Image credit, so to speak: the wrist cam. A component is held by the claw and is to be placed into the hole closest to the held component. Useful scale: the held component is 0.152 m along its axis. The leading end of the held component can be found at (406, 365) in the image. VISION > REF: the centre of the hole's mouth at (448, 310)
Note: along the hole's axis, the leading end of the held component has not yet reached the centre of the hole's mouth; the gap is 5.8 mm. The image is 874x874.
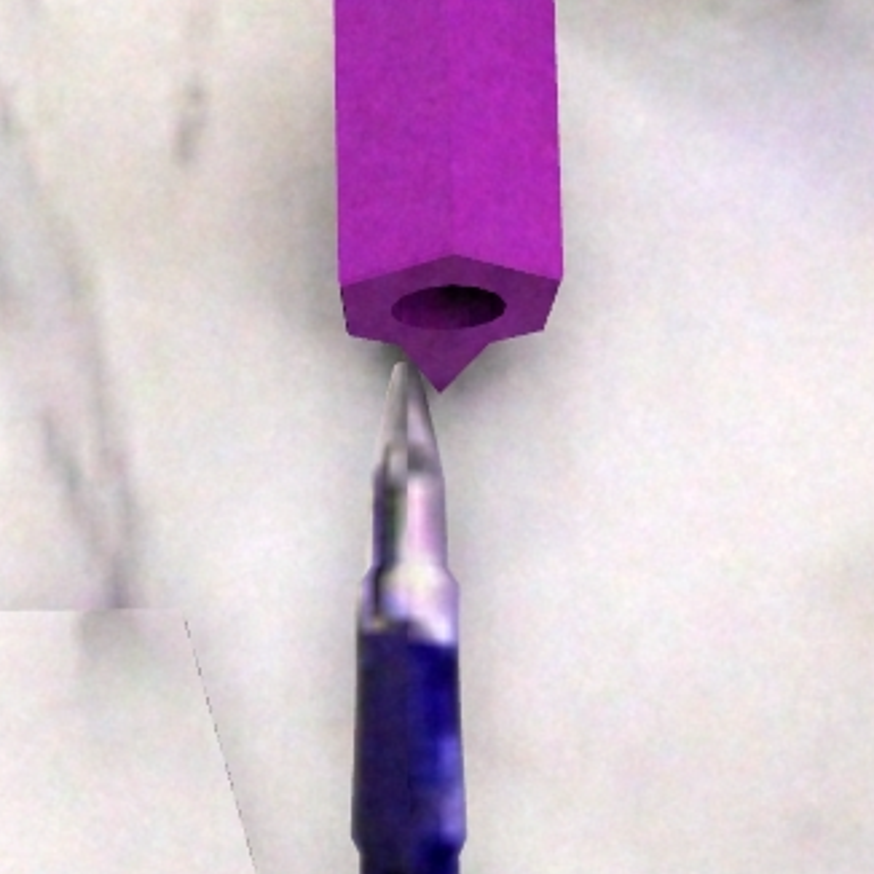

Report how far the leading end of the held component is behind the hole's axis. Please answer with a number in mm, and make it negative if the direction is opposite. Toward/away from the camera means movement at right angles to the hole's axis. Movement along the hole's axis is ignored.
1.7
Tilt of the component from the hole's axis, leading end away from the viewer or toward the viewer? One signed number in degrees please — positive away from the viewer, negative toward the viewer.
1
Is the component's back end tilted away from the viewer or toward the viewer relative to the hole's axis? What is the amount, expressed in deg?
Toward, 1°
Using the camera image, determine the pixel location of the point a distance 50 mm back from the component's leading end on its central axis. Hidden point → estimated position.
(411, 793)
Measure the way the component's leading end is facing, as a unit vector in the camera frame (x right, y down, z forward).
[-0.01, -1.00, 0.08]
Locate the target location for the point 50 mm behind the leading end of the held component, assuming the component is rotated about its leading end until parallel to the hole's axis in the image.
(415, 792)
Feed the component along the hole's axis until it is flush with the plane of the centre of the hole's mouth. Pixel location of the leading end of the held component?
(405, 317)
